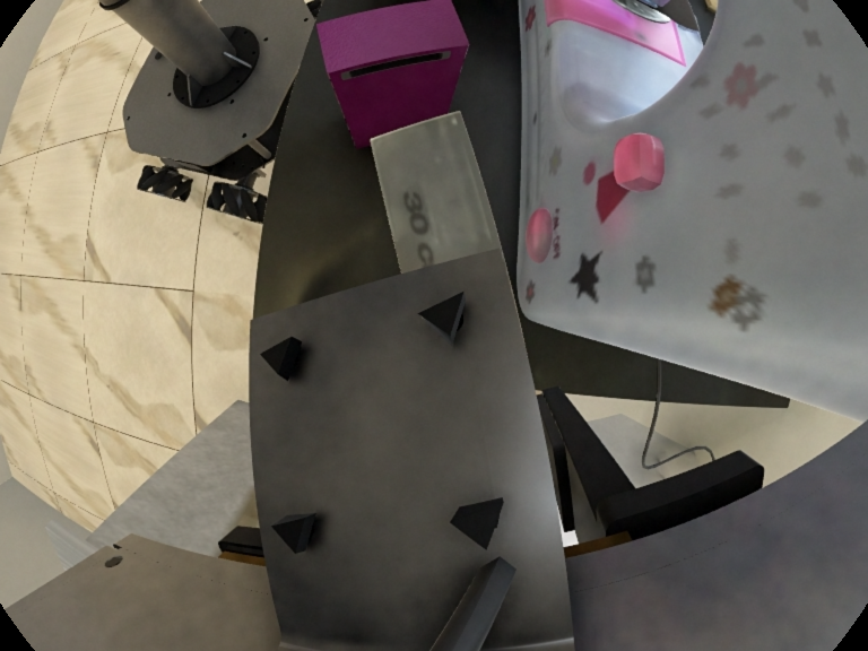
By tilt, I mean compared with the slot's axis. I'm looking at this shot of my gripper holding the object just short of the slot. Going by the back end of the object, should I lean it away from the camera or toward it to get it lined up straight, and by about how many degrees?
Away from the camera, 7°

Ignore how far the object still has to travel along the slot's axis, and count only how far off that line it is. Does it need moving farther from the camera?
Yes.

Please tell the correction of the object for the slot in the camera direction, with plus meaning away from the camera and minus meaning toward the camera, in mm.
+3.9 mm

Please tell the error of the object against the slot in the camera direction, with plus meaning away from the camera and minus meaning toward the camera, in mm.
-3.9 mm

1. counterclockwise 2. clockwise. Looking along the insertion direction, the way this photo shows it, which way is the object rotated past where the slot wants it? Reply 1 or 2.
1
